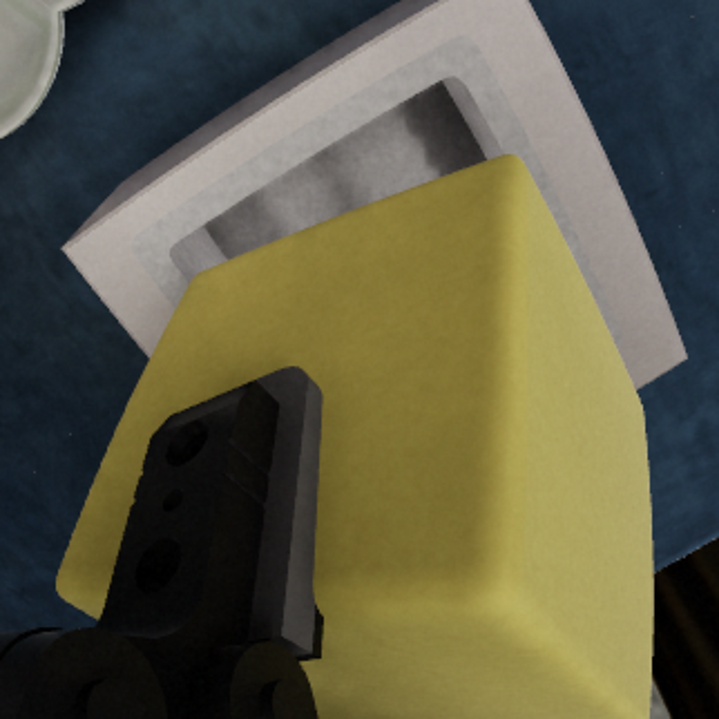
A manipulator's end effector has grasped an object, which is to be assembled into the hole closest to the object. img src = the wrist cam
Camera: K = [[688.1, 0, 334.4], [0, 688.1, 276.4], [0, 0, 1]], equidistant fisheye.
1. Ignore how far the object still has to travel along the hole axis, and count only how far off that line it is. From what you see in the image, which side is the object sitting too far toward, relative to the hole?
The right
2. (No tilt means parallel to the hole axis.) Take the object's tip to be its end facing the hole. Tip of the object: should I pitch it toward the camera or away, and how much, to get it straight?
Away, 16°
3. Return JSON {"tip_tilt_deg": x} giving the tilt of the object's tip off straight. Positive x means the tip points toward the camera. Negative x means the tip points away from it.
{"tip_tilt_deg": 16}
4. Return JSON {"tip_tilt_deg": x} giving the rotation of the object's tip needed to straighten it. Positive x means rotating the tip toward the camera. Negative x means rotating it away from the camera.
{"tip_tilt_deg": -16}
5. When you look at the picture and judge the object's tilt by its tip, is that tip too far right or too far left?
The tip is too far right.
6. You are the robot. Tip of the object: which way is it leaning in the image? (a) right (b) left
a
